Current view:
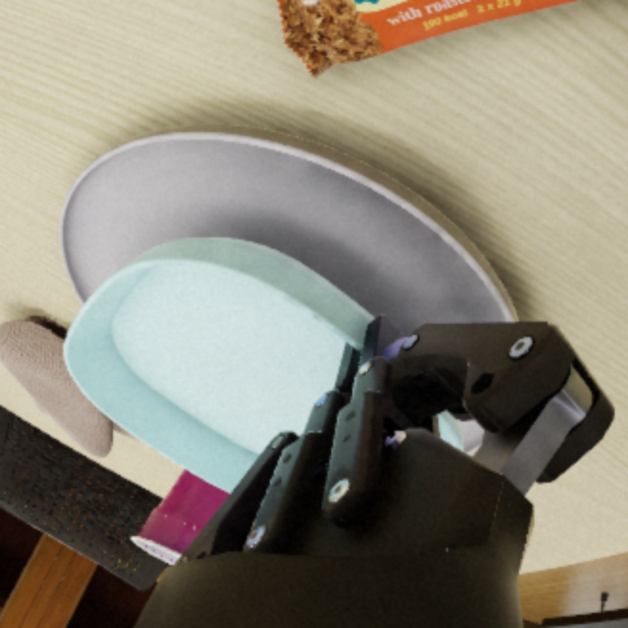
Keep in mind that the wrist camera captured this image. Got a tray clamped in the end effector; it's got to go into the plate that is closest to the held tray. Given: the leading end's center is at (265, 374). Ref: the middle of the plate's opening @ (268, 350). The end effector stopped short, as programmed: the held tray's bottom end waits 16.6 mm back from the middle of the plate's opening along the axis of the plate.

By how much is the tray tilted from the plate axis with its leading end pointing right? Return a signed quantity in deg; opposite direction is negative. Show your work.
Leading end at (265, 374)
30 mm back along its center line: (244, 422)
If it were straight, that would be at (241, 423)
The difference has a component of 2.2 px right
At about 2.09 px/mm, that's 2.2 / 2.09 = 1.1 mm
Its back end leans asin(1.1 / 30) = 2° that way, so its leading end points left
Answer: -2
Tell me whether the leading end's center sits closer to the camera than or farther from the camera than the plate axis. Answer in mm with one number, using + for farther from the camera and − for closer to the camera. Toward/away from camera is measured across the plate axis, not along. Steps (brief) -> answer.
Leading end at (265, 374), plate at (268, 350)
Gap along the axis ≈ 16.6 mm
Pushed straight in, it lands at (277, 348)
Its miss has a component of 5.3 px closer to the camera
Scale that way ≈ 0.96 px/mm
Offset = 5.3 / 0.96 = 5.5 mm
Answer: -5.5
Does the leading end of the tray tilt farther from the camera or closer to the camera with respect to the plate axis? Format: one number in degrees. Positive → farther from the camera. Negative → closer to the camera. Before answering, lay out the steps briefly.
If it were straight, the tray would be seen about 62° from end-on
It's seen about 58° from end-on
Its back end leans 62 - 58 = 4° closer to the camera, so its leading end points farther from the camera
Answer: 4
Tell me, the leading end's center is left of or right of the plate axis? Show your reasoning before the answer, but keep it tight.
Leading end at (265, 374), plate at (268, 350)
Gap along the axis ≈ 16.6 mm
Pushed straight in, it lands at (277, 348)
Its miss has a component of 7.1 px right
Scale that way ≈ 1.9 px/mm
Offset = 7.1 / 1.9 = 3.7 mm
Answer: right
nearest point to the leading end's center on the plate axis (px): (256, 375)
